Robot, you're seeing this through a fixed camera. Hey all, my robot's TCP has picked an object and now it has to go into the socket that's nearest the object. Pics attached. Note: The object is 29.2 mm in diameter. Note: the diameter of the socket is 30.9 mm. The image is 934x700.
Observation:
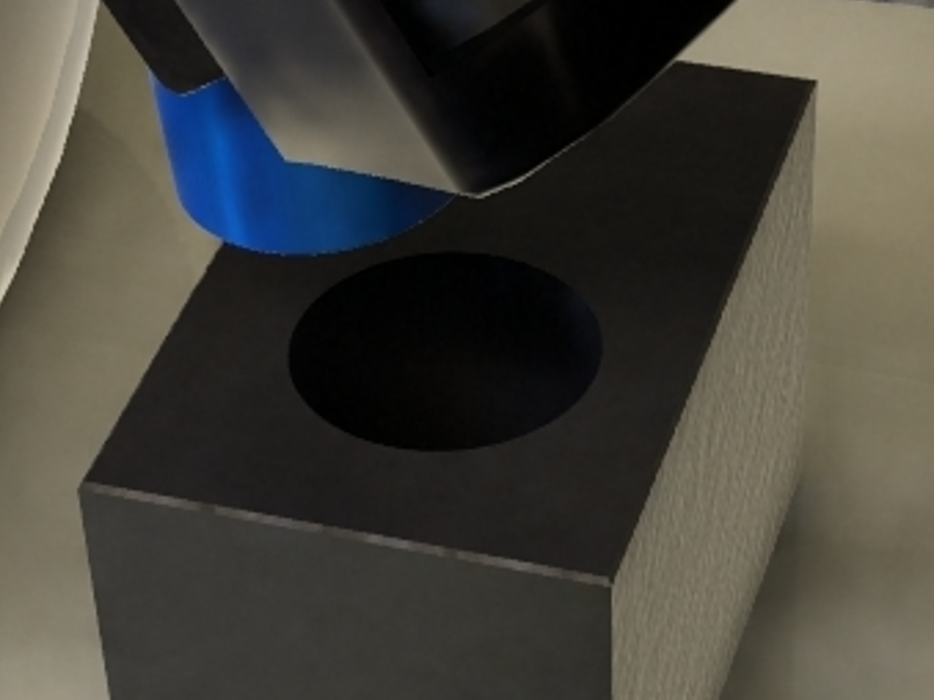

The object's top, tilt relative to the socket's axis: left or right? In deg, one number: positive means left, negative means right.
5
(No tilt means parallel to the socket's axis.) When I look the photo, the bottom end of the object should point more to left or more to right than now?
left
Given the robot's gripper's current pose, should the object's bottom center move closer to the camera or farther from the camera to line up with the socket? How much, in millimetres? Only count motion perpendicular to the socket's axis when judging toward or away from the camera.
2.7 mm closer
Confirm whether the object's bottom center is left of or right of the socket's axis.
left
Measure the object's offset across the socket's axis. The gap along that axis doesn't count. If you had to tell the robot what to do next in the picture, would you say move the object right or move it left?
I'd say move it right.
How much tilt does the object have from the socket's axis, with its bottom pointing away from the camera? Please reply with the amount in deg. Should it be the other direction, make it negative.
-1
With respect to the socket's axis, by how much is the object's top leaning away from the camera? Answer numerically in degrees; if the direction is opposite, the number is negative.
1
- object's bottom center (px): (328, 162)
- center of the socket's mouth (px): (444, 348)
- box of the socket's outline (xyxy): [288, 252, 602, 451]
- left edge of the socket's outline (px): (287, 359)
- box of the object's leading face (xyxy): [176, 73, 481, 257]
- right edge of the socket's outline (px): (602, 338)
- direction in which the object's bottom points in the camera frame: [0.14, 0.72, 0.68]
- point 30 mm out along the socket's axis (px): (431, 95)
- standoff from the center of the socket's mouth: 21.2 mm
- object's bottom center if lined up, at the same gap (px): (435, 172)
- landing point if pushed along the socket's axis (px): (342, 337)
